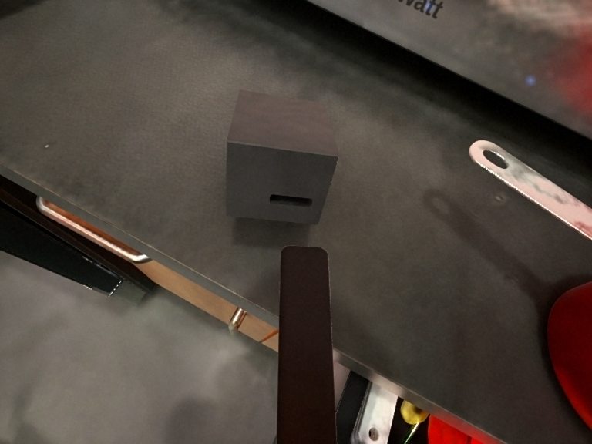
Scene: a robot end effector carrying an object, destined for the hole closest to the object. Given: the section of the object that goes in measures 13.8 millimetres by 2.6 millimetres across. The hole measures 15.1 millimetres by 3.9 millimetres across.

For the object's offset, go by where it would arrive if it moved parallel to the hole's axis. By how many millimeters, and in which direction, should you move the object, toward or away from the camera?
1 mm away from the camera
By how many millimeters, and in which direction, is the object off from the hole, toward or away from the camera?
1 mm toward the camera
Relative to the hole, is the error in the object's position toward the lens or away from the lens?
Toward the lens
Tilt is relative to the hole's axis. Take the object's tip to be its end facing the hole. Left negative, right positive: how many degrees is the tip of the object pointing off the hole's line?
3°
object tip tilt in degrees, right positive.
3
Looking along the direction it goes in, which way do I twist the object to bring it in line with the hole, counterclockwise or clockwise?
Twist it 6° clockwise.
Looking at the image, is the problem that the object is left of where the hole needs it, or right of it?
It's right of it.
